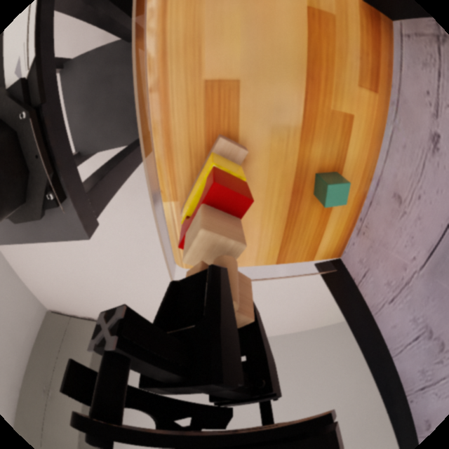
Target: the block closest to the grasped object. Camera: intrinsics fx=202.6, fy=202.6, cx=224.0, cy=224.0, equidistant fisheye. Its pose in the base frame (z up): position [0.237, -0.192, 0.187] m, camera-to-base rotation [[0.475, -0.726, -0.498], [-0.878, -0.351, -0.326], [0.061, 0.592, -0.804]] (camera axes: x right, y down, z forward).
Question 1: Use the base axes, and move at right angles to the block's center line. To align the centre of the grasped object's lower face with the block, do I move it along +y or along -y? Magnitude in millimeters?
2 mm +y
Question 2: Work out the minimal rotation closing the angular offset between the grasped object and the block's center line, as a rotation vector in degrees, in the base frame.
[5, 1, 0]
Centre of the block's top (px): (213,255)
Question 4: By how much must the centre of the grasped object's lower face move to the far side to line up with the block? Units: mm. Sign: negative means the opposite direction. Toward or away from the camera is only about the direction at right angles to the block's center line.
0
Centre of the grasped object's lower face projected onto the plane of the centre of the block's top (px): (218,255)
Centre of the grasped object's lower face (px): (219,275)
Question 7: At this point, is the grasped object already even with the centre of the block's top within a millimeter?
No
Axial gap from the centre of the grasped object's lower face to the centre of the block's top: 15 mm
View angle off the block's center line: 45.2°
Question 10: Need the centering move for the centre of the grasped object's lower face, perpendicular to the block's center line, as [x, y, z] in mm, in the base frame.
[-1.2, 2.4, 0.0]
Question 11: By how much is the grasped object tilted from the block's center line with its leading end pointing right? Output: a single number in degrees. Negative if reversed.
4.7
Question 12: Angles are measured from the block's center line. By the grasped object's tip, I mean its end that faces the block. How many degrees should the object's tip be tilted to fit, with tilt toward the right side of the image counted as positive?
-4.7°
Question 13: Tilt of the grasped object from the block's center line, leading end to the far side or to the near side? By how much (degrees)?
0.9° to the far side
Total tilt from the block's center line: 4.8°
